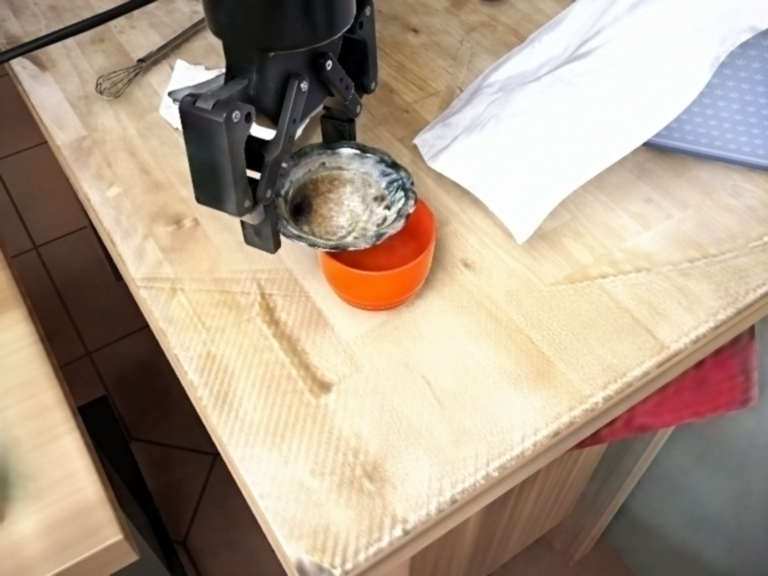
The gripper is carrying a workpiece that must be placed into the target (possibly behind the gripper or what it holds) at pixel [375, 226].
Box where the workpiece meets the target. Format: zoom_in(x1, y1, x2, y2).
zoom_in(160, 90, 480, 410)
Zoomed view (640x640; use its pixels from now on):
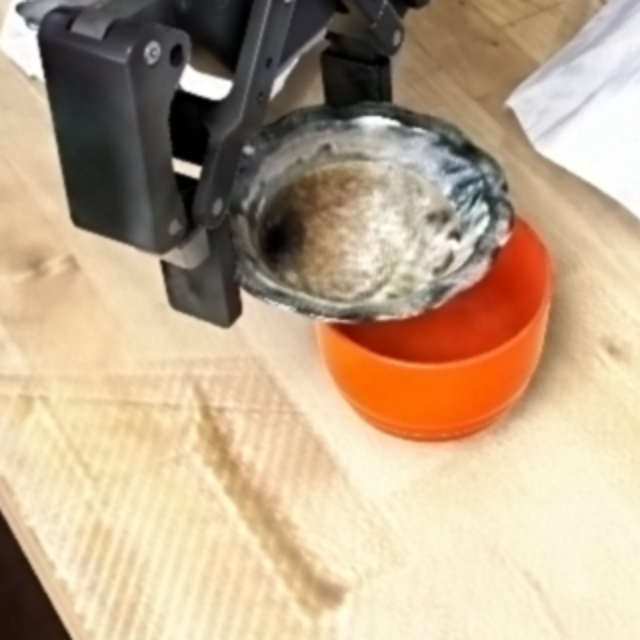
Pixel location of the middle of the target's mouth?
(431, 273)
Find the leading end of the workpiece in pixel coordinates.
(361, 270)
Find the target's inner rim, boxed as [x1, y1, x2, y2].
[315, 191, 545, 361]
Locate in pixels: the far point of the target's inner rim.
(427, 191)
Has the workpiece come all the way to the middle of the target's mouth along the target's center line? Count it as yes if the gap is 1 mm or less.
yes
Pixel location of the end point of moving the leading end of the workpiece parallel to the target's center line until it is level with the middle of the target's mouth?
(361, 272)
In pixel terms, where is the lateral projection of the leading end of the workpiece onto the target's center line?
(431, 271)
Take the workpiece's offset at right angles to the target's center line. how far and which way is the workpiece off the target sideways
21.2 mm left
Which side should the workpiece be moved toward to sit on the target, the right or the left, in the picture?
right
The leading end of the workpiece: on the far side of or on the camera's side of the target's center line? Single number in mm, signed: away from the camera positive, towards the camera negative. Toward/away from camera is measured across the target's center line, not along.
0.9
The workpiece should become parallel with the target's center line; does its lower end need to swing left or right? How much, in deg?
right, 1.4°
